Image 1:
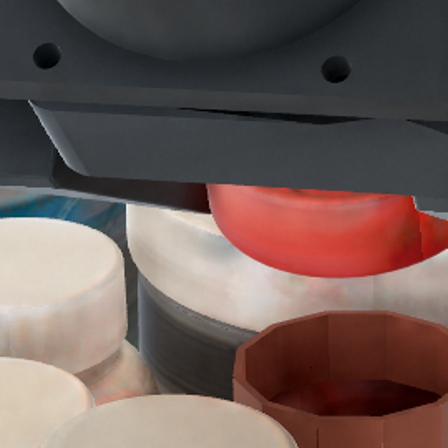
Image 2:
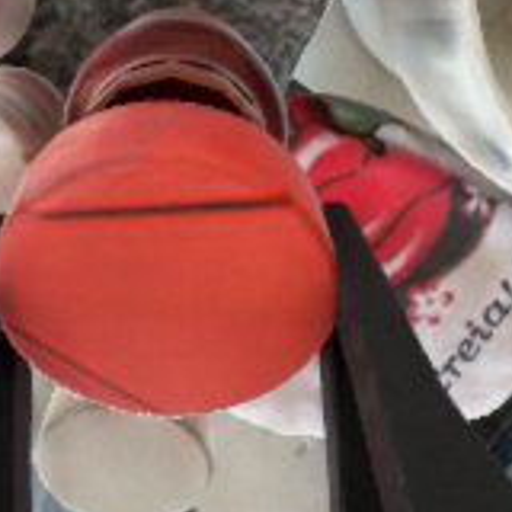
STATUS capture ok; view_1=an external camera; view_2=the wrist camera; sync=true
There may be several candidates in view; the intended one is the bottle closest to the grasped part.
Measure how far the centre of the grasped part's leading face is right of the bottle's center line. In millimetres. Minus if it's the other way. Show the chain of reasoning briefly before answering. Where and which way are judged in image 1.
Leading end at (351, 190), bottle at (353, 363)
Gap along the axis ≈ 32.2 mm
Pushed straight on, it lands at (355, 365)
Its miss has a component of 1.2 px right
Scale that way ≈ 5.99 px/mm
Offset = 1.2 / 5.99 = 0.2 mm
=> 0.2
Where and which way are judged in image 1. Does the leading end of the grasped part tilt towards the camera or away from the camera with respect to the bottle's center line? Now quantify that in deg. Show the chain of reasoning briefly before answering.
If it were straight, the grasped part would be seen about 66° from end-on
It's seen about 52° from end-on
Its tail end leans 66 - 52 = 14° towards the camera, so its leading end points away from the camera
=> Away, 14°
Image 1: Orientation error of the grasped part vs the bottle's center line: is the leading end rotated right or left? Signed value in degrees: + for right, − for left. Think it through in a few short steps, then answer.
Leading end at (351, 190)
10 mm back along its center line: (346, 142)
If it were straight, that would be at (350, 134)
The difference has a component of 4.4 px left
At about 6.22 px/mm, that's 4.4 / 6.22 = 0.7 mm
Its tail end leans asin(0.7 / 10) = 4° that way, so its leading end points right
=> 4
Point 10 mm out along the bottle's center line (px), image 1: (352, 310)
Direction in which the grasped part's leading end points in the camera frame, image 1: [0.17, 0.77, 0.61]
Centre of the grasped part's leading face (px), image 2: (166, 240)
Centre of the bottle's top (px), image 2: (170, 173)
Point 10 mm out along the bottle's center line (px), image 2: (168, 189)
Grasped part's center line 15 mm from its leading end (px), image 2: (163, 308)
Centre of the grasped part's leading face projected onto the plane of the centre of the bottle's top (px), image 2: (172, 175)
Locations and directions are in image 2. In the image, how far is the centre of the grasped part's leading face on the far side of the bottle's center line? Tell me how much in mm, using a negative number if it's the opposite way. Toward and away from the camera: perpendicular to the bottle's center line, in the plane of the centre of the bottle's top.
0.5
